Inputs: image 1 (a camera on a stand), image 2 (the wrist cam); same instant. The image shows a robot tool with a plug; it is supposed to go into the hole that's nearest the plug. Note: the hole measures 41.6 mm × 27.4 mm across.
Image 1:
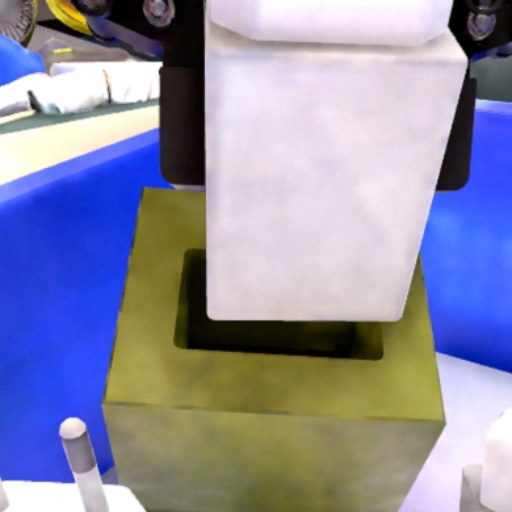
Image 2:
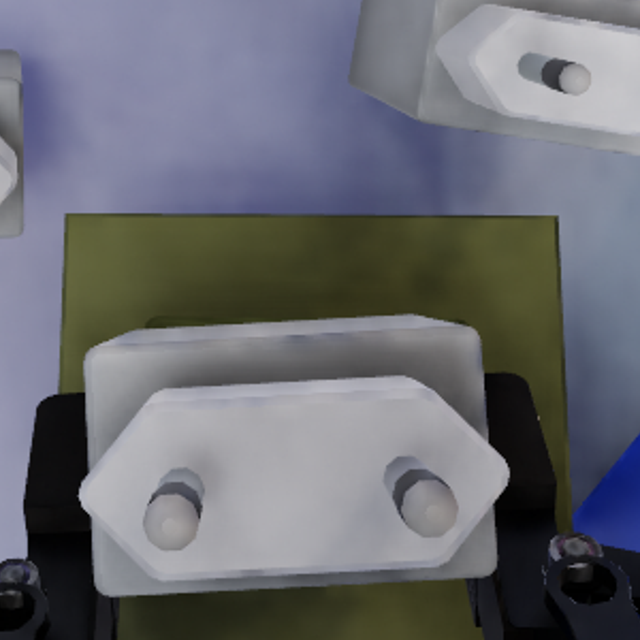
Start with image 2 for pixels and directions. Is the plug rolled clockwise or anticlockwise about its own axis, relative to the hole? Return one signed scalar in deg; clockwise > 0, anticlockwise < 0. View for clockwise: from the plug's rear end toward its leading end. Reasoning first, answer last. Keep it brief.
Across its leading end, its midline runs from [127, 424] to [430, 408]
Matched to the hole, that would run from [127, 414] to [431, 418]
So it's rolled about 4° anticlockwise
Final answer: -4
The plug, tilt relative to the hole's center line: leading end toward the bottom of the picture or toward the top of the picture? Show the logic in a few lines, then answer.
Leading end at [278, 416]
50 mm back along its center line: [288, 462]
If it were straight, that would be at [277, 378]
The difference has a component of 83.9 px toward the bottom of the picture
At about 11.17 px/mm, that's 83.9 / 11.17 = 7.5 mm
Its rear end leans asin(7.5 / 50) = 9° that way, so its leading end points toward the top of the picture
Final answer: Up
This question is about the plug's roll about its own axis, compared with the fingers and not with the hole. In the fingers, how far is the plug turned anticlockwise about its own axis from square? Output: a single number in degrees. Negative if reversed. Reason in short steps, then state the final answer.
Across its leading end, its midline runs from [127, 424] to [430, 408]
Square in the fingers, that would run from [127, 423] to [430, 408]
So it's rolled about 0°
Final answer: 0
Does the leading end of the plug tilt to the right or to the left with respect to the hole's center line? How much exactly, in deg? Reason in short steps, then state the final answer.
Leading end at [278, 416]
50 mm back along its center line: [288, 462]
If it were straight, that would be at [277, 378]
The difference has a component of 10.3 px to the right
At about 10.96 px/mm, that's 10.3 / 10.96 = 0.9 mm
Its rear end leans asin(0.9 / 50) = 1° that way, so its leading end points to the left
Final answer: 1° left
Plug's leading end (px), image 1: [300, 284]
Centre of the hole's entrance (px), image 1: [279, 301]
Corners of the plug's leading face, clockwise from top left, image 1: [207, 249], [382, 251], [402, 323], [207, 322]
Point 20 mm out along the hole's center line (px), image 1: [289, 229]
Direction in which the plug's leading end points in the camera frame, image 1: [-0.06, 0.69, 0.72]
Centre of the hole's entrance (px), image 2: [307, 427]
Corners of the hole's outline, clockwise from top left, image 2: [144, 316], [471, 319], [478, 544], [138, 538]
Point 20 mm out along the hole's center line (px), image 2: [309, 416]
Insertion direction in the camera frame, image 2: [0.05, 0.27, 0.96]
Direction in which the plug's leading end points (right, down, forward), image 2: [0.03, 0.13, 0.99]
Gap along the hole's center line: 6.5 mm
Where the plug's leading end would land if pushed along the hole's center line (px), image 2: [279, 419]
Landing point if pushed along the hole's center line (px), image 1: [296, 306]
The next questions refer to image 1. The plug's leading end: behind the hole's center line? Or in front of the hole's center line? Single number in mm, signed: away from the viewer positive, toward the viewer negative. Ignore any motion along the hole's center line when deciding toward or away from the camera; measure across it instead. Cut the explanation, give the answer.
-0.5
